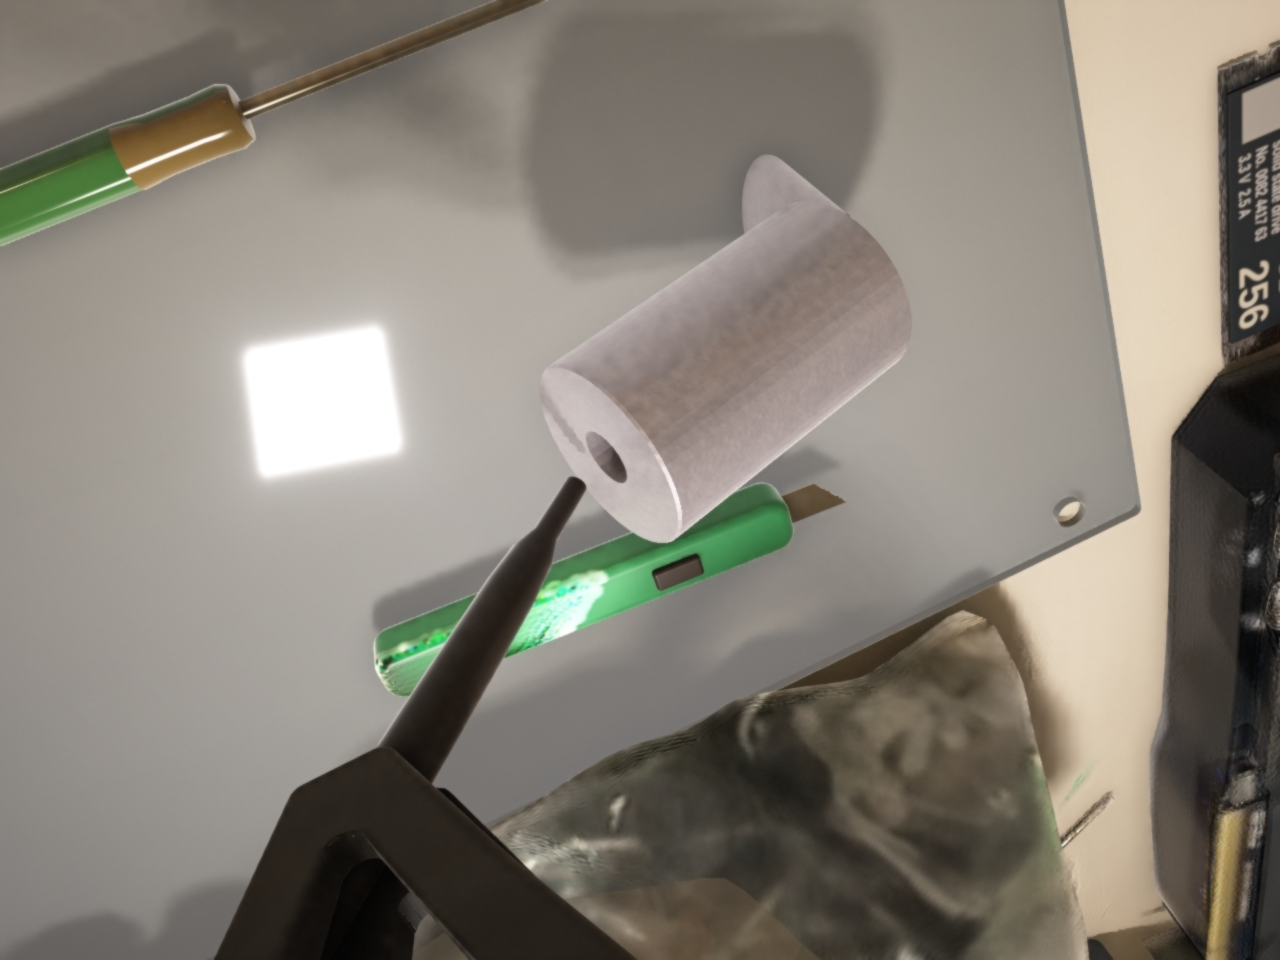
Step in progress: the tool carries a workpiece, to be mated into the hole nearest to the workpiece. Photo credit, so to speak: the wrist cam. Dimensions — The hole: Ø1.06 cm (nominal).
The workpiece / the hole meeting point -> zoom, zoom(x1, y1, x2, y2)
zoom(390, 360, 710, 680)
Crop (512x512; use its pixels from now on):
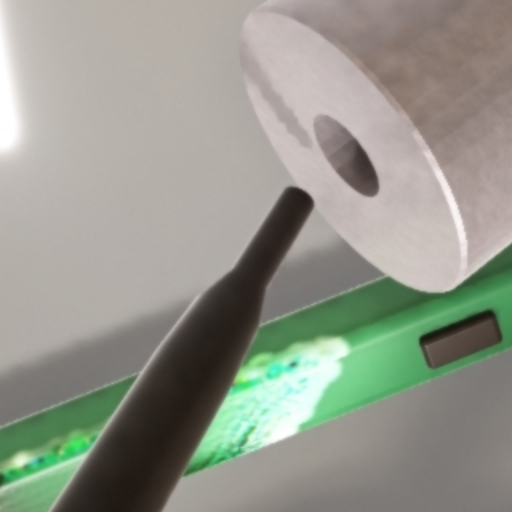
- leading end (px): (297, 200)
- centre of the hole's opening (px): (345, 156)
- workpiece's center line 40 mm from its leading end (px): (125, 481)
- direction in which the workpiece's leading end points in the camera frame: [0.37, -0.65, 0.66]
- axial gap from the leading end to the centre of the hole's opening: 5.5 mm
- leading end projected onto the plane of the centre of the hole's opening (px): (336, 171)
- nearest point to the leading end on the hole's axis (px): (306, 184)
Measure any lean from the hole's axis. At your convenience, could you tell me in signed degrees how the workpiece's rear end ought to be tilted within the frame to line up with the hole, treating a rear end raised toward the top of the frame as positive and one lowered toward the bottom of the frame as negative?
+17°
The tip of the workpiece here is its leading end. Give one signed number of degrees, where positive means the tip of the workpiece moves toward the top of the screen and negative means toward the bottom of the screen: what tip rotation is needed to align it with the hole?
-17
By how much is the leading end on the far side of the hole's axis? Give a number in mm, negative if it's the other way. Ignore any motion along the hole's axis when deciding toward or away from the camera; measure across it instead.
+5.3
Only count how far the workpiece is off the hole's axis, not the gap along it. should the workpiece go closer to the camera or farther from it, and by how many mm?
closer to the camera, 5.3 mm
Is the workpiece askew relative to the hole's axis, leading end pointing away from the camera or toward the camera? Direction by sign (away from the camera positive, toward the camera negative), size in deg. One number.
+23
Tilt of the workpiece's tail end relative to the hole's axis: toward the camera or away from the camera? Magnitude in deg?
toward, 23°
